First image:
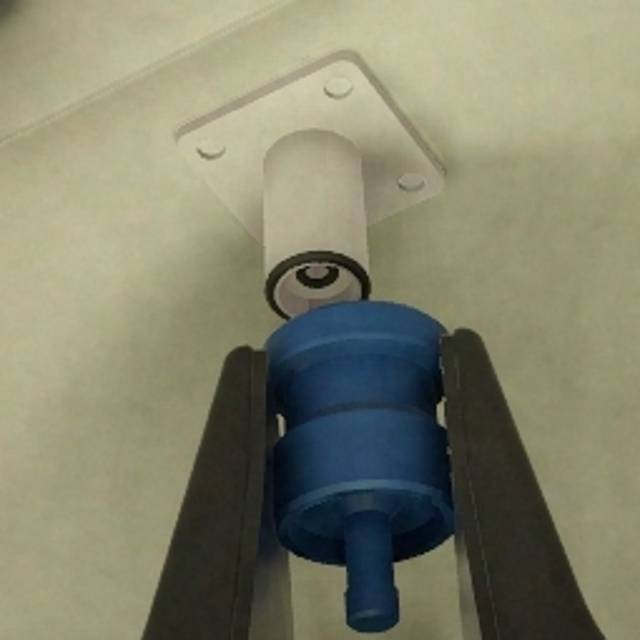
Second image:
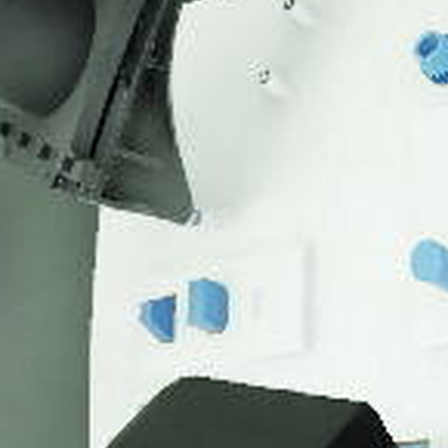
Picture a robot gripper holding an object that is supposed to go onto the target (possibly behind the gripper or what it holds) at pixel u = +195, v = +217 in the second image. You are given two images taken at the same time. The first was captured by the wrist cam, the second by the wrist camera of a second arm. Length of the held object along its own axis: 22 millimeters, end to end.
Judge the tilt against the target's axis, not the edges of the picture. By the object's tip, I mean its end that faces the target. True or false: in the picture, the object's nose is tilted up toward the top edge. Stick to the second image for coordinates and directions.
False
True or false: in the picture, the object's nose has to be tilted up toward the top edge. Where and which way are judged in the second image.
True
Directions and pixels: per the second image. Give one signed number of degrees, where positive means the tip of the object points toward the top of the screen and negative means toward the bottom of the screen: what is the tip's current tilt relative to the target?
-11
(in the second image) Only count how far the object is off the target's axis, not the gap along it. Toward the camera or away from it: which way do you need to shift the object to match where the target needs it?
Toward
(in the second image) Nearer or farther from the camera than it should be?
farther
